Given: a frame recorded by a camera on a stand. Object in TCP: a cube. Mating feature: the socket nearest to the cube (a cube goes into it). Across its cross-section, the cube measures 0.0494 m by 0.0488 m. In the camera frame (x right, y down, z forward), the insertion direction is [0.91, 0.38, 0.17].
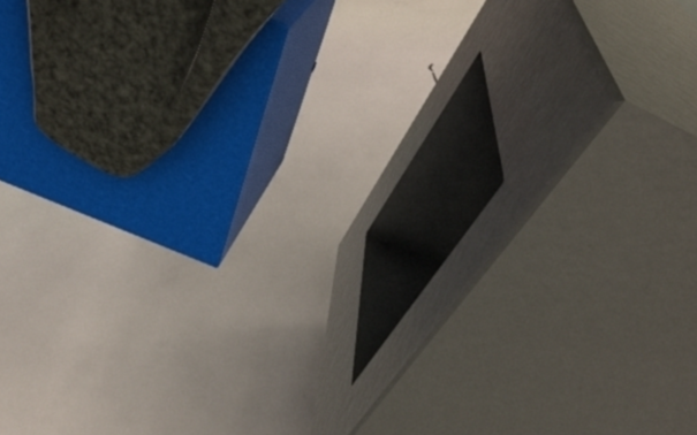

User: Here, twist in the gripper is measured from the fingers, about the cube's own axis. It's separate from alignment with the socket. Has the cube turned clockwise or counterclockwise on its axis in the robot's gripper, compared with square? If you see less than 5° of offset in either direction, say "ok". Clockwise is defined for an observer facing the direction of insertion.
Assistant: ok

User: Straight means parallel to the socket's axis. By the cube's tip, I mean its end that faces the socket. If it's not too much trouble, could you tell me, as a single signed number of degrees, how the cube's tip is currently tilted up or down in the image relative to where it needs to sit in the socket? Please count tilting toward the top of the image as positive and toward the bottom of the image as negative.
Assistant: +2.3°

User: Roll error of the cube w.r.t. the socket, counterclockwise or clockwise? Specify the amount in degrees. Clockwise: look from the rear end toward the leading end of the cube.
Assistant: Counterclockwise, 1.4°

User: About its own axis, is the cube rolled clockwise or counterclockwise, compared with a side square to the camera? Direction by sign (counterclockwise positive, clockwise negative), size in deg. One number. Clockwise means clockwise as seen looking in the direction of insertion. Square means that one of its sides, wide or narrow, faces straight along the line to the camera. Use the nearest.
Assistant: -25.6

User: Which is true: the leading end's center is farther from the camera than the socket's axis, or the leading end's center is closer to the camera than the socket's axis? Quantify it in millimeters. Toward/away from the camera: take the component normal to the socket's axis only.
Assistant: Farther, 9 mm

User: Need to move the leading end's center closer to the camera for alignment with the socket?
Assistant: Yes

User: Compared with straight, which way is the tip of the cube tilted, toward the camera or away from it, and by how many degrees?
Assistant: Toward the camera, 9.8°

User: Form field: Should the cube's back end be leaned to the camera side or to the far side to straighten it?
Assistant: The back end should be leaned 9.8° to the camera side.

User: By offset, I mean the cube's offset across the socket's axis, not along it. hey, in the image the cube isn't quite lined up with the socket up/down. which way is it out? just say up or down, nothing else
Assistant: up

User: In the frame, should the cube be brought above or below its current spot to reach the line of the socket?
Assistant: Below

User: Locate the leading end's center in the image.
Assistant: x=287, y=111

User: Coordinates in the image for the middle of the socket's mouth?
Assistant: x=417, y=213

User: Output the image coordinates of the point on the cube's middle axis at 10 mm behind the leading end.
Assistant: x=241, y=93

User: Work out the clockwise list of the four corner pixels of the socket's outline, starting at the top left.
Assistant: x=480, y=49, x=504, y=181, x=351, y=387, x=366, y=232

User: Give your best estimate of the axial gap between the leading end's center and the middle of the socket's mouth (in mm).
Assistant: 31 mm

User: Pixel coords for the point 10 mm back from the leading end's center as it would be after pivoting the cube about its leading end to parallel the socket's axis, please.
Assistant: x=241, y=90

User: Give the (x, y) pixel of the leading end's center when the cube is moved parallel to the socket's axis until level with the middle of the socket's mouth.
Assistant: x=423, y=173
